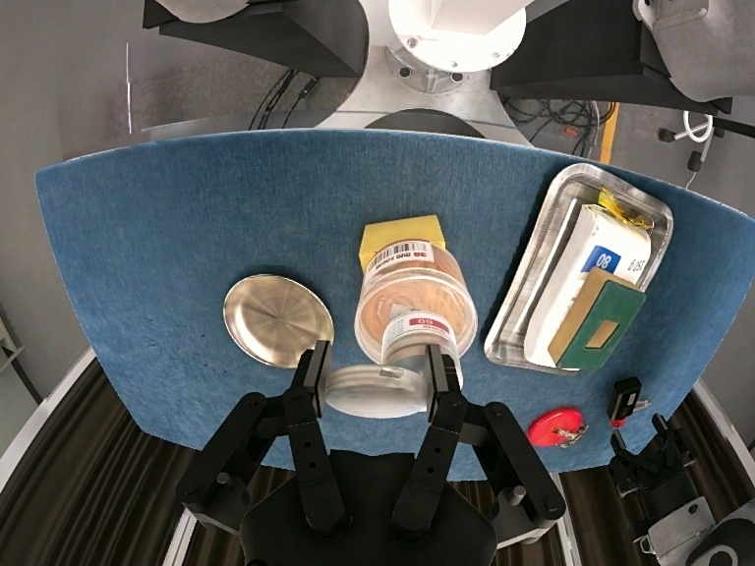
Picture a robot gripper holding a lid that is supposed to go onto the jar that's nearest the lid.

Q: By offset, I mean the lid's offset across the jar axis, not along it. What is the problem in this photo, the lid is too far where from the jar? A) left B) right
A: A
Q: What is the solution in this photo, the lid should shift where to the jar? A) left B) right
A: B
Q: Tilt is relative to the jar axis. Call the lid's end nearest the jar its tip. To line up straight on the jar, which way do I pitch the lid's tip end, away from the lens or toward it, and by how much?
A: Away from the lens, 21°
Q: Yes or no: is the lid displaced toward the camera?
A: Yes
